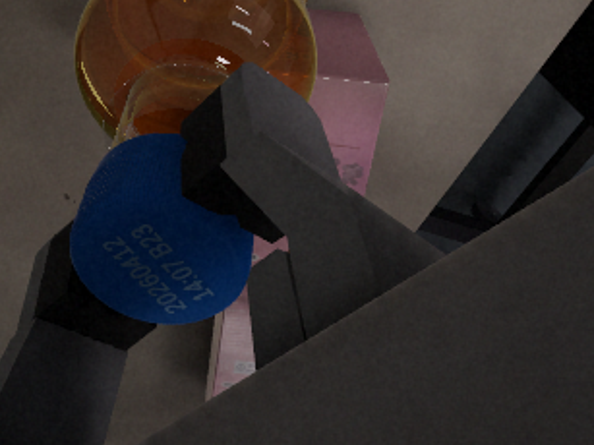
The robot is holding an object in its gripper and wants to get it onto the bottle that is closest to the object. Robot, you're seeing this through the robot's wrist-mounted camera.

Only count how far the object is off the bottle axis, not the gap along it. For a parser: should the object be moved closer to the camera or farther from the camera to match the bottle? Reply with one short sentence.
It should be moved closer to the camera.
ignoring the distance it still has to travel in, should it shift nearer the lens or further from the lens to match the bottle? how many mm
nearer the lens, 1.9 mm
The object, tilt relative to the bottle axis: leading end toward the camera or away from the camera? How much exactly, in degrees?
1 degree toward
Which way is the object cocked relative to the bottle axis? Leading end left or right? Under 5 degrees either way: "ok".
ok
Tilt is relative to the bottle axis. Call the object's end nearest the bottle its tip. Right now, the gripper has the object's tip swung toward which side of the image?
Right
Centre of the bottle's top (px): [182, 146]
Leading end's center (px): [173, 197]
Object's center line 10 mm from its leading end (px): [162, 244]
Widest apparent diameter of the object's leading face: 163 px
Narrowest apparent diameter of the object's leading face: 124 px
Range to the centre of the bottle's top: 10.6 cm
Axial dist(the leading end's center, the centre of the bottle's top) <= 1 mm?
No
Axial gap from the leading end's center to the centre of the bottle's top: 11.3 mm
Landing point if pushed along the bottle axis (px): [179, 153]
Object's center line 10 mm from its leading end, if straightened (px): [165, 244]
